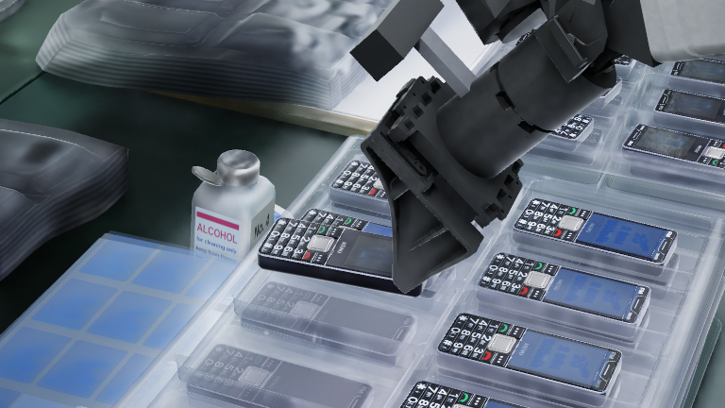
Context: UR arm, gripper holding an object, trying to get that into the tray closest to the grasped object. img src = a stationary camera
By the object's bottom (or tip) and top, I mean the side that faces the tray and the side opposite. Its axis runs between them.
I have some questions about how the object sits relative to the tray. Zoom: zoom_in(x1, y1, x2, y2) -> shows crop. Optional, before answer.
zoom_in(180, 20, 560, 400)
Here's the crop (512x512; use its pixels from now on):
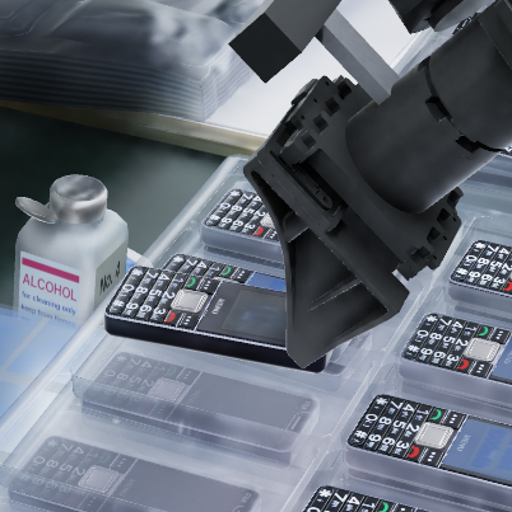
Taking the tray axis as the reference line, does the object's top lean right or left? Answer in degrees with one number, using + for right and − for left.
0
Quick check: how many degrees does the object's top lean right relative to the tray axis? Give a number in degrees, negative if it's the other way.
0
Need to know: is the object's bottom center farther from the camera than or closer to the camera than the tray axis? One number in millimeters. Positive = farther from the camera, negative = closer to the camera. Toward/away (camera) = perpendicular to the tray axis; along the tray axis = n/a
0.4
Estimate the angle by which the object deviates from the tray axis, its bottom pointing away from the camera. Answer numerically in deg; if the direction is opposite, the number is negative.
1
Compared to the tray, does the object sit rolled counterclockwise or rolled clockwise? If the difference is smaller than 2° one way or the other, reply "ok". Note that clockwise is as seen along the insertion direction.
counterclockwise
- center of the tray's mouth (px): (222, 364)
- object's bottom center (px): (224, 331)
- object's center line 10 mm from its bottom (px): (225, 315)
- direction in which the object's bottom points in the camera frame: [-0.04, 0.85, 0.52]
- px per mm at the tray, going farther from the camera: 1.1
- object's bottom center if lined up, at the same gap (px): (223, 331)
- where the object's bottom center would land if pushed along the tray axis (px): (223, 363)
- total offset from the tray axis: 0.7 mm
